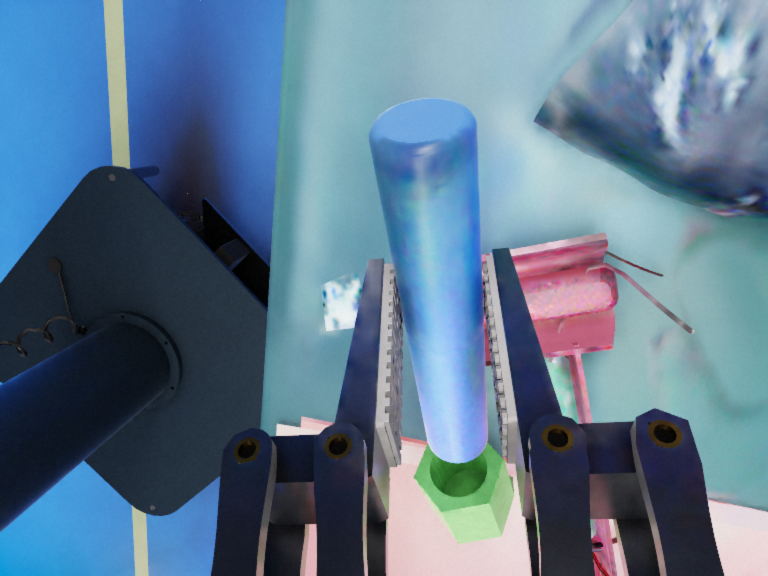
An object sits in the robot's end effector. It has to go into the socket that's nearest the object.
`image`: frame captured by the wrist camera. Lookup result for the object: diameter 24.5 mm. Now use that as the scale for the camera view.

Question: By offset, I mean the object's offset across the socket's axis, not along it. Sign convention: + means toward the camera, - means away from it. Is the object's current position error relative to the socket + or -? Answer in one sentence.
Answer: The error is -.

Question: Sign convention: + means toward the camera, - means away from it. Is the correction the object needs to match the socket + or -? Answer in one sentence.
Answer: The correction is +.

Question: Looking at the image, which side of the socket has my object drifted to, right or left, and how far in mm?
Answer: Right, 4.6 mm

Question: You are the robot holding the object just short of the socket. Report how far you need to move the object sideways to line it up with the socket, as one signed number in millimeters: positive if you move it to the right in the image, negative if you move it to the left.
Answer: -4.6 mm

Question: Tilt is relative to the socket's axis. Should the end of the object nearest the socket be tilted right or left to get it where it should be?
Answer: right

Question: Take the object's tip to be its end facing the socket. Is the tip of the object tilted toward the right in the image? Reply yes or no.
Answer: no
